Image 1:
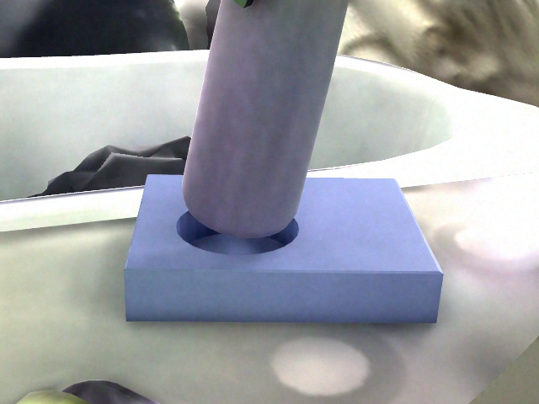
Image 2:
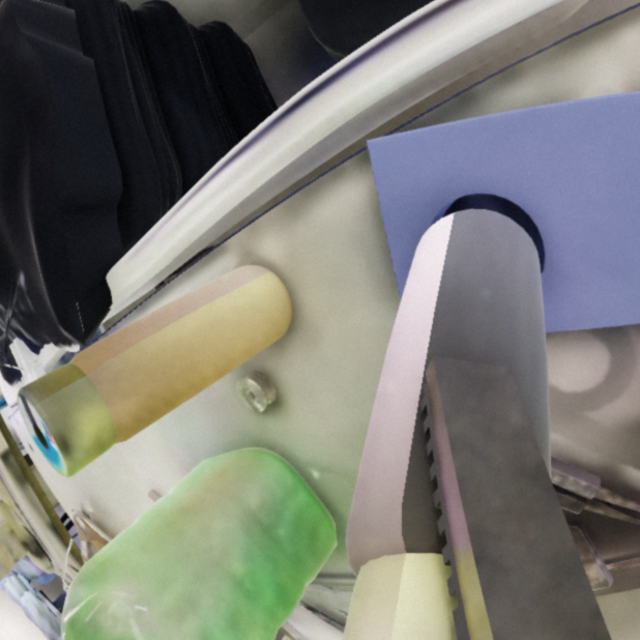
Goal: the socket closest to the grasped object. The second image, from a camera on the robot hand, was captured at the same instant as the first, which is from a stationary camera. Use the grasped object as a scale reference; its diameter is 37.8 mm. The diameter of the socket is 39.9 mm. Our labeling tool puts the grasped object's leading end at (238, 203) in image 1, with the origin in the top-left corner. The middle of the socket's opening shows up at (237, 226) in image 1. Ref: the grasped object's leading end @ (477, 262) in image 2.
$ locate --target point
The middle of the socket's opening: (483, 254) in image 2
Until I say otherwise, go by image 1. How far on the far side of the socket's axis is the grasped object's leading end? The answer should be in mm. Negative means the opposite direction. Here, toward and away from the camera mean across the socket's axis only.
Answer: -0.1
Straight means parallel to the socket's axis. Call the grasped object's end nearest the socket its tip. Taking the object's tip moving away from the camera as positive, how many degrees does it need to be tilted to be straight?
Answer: -13°
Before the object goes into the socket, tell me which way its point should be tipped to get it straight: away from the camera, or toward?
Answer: Toward
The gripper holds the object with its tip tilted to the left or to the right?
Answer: The tip is tilted to the left.
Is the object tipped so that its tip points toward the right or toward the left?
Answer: Its tip points toward the left.
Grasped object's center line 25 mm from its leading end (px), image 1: (253, 138)
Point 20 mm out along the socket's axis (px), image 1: (239, 169)
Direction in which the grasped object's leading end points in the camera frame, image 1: [-0.20, 0.78, 0.59]
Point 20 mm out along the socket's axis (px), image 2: (466, 273)
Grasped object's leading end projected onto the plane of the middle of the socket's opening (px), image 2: (483, 254)
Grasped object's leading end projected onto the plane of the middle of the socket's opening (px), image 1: (238, 226)
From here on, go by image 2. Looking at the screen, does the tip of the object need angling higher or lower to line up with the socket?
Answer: Lower
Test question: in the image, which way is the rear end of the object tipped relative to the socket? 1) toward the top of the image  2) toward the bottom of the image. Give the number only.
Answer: 2
